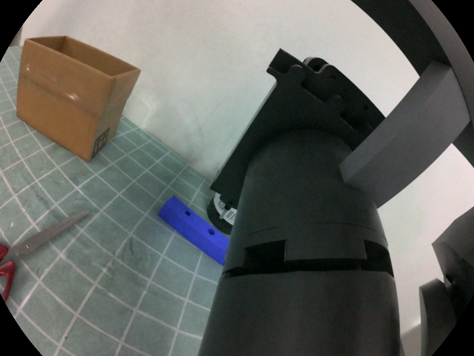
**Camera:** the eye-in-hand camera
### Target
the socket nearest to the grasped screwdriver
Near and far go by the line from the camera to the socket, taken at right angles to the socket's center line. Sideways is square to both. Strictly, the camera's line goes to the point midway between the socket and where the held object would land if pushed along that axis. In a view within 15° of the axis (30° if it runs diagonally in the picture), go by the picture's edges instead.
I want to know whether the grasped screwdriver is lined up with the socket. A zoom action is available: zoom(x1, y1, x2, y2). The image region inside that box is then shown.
zoom(170, 180, 270, 280)
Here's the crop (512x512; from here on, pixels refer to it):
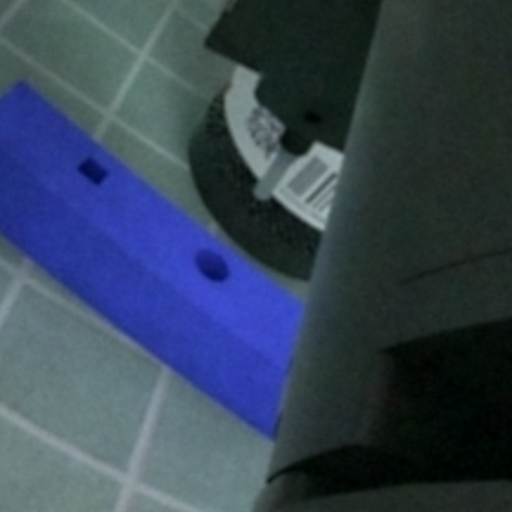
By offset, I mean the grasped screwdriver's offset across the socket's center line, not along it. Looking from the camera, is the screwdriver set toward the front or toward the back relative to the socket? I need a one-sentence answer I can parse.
It is set toward the front.
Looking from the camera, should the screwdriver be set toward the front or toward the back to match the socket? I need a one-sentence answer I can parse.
It should be set toward the back.
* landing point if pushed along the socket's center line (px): [198, 259]
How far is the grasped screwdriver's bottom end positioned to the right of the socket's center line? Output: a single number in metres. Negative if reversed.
-0.004
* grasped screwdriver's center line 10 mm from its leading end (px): [279, 165]
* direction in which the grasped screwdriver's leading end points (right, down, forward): [-0.50, 0.81, 0.31]
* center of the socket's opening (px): [212, 265]
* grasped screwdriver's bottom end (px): [260, 195]
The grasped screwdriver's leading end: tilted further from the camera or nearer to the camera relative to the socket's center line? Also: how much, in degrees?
5° nearer
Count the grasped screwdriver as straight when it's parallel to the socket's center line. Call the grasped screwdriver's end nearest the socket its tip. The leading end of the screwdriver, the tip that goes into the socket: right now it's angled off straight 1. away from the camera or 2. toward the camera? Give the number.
2
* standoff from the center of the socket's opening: 0.030 m
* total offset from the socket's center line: 0.004 m
